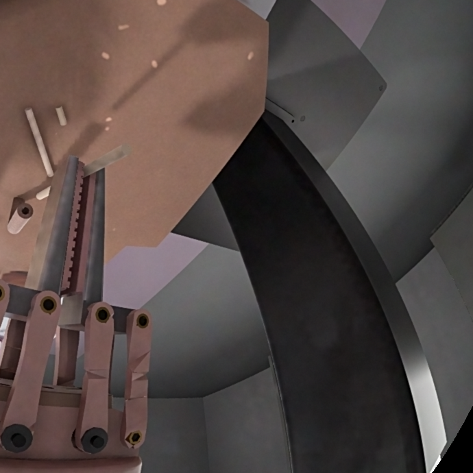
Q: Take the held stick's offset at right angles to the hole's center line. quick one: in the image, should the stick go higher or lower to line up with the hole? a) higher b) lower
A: b
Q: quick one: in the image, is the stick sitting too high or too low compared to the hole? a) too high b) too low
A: a
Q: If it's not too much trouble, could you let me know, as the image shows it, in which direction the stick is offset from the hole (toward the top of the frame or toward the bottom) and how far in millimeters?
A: Toward the top of the frame, 7 mm
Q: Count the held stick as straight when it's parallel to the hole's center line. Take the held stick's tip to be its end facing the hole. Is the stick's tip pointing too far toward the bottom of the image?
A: No
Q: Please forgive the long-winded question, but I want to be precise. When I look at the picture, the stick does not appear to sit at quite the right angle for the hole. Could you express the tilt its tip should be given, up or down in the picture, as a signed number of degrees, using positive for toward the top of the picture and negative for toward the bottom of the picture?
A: -7.6°
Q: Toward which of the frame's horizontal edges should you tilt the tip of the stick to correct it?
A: Toward the bottom edge
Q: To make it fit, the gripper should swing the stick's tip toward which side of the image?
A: Right
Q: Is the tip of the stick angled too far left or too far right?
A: Too far left
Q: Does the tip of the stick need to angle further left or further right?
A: Further right
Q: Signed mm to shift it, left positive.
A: 7 mm
